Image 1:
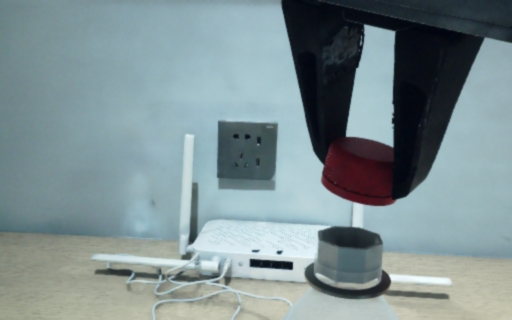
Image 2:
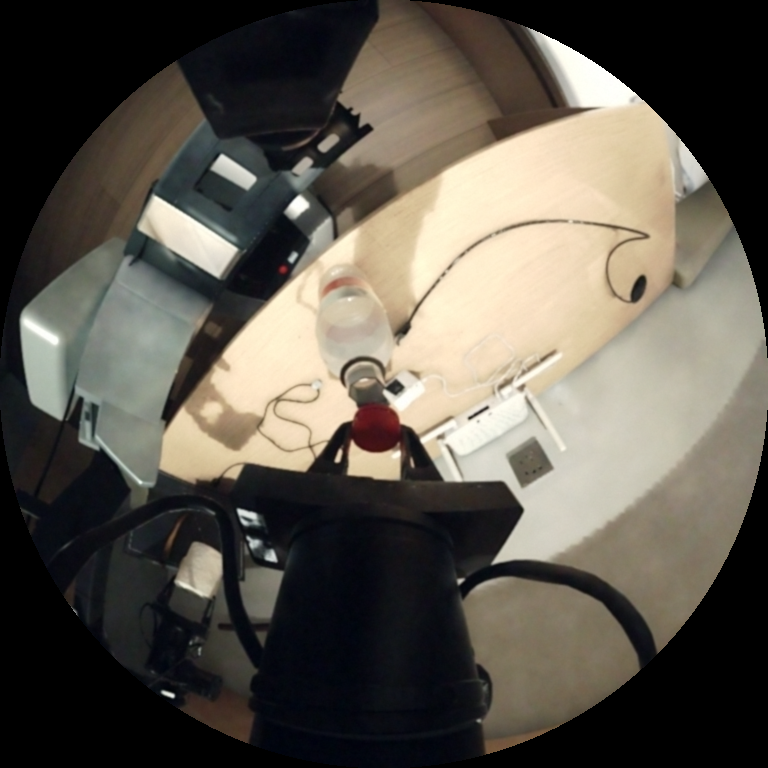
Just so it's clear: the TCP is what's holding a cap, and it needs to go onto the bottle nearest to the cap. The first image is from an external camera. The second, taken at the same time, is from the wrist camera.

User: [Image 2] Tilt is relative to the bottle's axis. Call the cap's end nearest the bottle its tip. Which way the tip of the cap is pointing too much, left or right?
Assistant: It points too much to the right.

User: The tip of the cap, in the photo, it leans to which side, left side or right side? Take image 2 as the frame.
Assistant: right
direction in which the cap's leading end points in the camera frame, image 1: [-0.17, 0.92, 0.35]
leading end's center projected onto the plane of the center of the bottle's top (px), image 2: (372,402)
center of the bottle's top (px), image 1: (349,236)
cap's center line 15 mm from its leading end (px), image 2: (375,438)
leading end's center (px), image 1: (358,187)
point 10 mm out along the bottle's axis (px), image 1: (351,211)

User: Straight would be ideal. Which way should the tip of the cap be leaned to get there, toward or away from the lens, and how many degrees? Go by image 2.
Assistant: Toward the lens, 4°

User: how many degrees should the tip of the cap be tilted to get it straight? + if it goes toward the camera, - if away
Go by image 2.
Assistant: +4°
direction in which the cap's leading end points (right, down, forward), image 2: [0.01, -0.65, 0.76]
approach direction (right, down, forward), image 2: [-0.20, -0.66, 0.72]

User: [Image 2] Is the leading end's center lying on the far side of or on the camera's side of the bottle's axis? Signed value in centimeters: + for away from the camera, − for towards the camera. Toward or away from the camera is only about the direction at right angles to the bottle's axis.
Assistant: 1.18

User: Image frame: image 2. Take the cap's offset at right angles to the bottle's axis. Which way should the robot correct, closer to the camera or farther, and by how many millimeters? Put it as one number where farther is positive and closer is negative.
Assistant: -11.8 mm
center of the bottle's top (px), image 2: (366,391)
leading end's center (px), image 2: (376,420)
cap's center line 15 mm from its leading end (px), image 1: (368,153)
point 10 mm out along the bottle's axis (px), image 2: (368,402)
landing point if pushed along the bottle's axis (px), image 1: (355,227)

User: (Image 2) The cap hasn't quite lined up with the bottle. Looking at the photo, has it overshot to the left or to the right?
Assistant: It has overshot to the right.
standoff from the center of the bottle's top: 1.66 cm

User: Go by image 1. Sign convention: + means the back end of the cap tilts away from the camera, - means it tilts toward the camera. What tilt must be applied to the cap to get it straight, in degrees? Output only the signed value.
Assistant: +8

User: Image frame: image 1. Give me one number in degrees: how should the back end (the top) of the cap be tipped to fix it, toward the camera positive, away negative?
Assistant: -8°
